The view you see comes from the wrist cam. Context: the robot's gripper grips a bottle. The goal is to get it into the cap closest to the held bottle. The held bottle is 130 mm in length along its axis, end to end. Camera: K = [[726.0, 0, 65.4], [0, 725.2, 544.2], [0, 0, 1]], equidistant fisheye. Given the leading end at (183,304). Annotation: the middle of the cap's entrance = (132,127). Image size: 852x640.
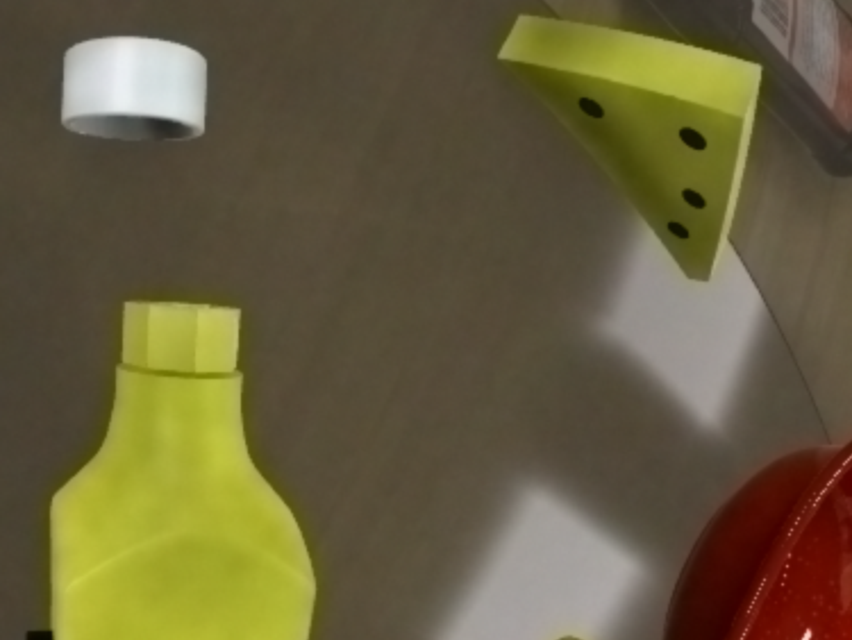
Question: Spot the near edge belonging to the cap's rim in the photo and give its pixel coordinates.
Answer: (130,115)
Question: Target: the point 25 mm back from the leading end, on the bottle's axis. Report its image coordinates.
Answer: (176,435)
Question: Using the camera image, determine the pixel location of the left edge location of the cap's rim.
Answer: (70,126)
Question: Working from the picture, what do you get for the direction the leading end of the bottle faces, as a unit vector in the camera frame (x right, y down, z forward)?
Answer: [0.02, -0.93, -0.37]
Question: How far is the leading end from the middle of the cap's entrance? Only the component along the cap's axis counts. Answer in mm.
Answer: 34 mm
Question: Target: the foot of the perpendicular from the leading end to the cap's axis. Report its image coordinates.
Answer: (126,299)
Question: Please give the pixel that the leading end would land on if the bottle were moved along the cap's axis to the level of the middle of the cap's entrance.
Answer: (191,126)
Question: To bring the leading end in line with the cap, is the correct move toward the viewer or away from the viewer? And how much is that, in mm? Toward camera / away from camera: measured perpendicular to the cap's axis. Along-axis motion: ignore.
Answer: Unclear from this view: probably between 1 mm away and 11 mm away. A closer look or another angle would help.
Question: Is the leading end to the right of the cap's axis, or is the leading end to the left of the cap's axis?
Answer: right
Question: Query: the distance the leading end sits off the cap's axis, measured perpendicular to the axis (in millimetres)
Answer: 12
